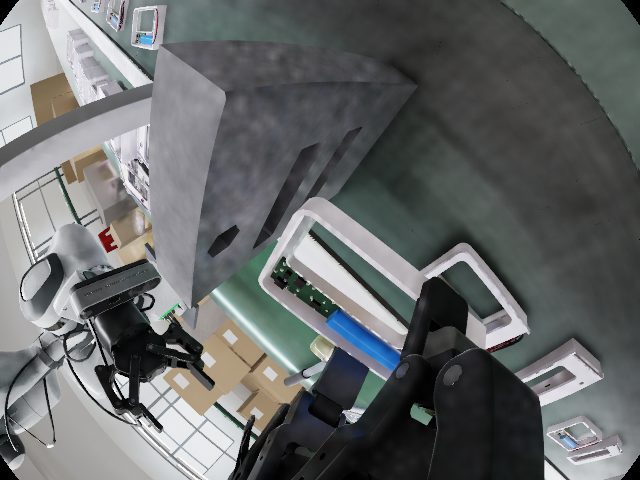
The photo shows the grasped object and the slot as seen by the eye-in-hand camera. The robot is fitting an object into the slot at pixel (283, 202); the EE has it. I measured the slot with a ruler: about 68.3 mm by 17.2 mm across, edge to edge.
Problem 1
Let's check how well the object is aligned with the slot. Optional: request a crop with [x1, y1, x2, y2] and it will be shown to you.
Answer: [70, 80, 460, 470]
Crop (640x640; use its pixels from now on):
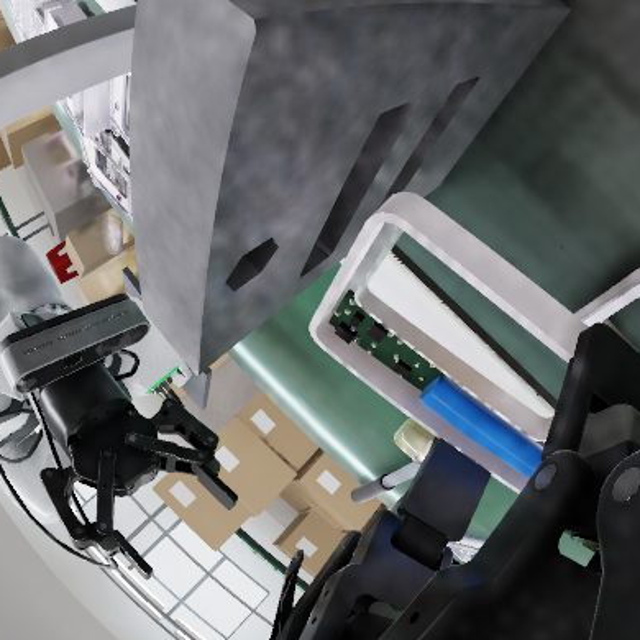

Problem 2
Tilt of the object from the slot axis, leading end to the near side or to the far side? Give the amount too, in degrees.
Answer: 4° to the near side

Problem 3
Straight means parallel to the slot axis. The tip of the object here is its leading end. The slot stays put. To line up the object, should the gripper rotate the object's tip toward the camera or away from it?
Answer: Rotate the tip 4° away from the camera.

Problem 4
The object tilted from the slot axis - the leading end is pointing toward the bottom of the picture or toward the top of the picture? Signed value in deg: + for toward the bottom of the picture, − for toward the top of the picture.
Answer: 6

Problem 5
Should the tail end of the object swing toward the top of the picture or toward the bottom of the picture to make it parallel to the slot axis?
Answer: down

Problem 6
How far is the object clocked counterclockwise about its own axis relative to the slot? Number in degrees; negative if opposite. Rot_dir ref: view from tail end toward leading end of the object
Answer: -2

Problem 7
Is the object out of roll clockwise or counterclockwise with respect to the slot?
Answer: clockwise

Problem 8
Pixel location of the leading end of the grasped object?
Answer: (343, 268)

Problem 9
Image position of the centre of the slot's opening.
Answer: (349, 200)

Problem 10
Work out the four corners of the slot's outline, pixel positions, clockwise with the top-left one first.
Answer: (380, 113), (422, 97), (331, 254), (297, 280)

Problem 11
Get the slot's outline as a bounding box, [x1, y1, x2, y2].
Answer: [297, 97, 422, 280]

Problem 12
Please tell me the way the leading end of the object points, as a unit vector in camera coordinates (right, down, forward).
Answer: [-0.80, -0.60, 0.00]

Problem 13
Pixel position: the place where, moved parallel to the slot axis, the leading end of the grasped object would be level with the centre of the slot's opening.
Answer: (313, 239)
